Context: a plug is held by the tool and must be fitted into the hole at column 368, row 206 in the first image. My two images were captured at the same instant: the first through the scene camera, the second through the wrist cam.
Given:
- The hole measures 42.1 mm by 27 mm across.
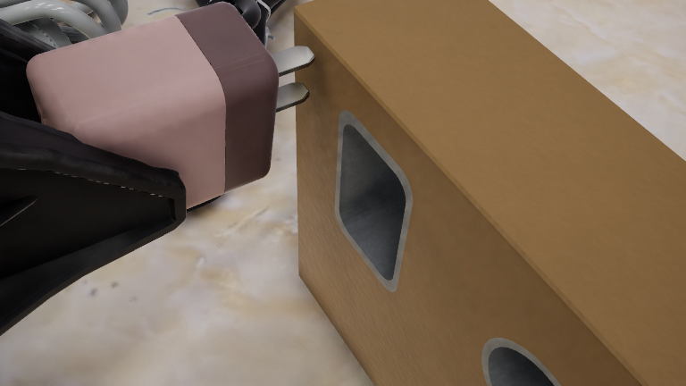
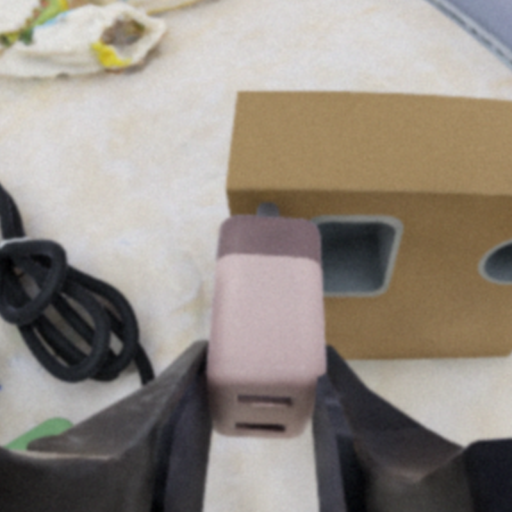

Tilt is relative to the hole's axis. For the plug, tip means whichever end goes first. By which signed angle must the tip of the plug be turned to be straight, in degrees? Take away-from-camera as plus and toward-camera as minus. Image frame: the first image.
-3°
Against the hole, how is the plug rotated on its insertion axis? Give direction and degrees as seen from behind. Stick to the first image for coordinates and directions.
Clockwise 7°
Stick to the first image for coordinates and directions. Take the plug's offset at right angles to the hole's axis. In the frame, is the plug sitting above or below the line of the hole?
Above
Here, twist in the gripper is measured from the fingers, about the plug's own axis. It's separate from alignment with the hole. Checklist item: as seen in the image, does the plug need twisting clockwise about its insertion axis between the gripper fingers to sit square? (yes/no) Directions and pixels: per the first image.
No
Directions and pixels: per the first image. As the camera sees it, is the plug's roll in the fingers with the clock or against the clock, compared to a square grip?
with the clock
